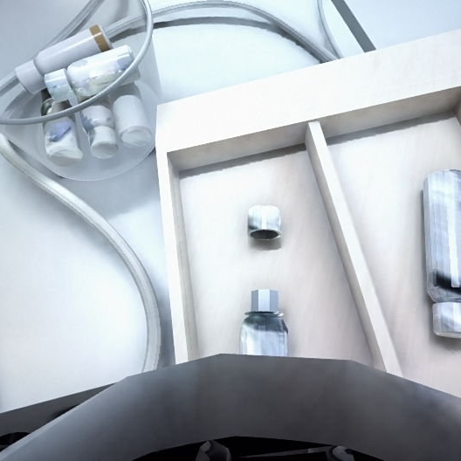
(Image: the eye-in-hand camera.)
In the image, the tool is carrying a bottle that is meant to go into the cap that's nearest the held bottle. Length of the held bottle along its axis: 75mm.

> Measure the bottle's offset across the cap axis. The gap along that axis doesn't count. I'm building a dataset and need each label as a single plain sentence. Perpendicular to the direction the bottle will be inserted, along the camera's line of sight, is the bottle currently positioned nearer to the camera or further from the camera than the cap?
It is positioned nearer to the camera.

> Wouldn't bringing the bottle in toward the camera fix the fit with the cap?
No

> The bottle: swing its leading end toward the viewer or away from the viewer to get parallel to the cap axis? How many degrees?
toward, 1°

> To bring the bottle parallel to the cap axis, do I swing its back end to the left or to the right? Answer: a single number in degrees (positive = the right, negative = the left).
0

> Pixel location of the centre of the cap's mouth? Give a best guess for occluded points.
[264, 234]

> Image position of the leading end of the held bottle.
[264, 292]

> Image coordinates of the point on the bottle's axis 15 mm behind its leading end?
[265, 325]

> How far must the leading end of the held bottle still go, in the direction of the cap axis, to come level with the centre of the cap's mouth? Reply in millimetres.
31.8 mm

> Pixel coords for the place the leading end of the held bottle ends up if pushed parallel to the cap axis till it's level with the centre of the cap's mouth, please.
[264, 228]

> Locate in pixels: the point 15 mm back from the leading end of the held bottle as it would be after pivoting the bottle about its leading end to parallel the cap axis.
[265, 325]
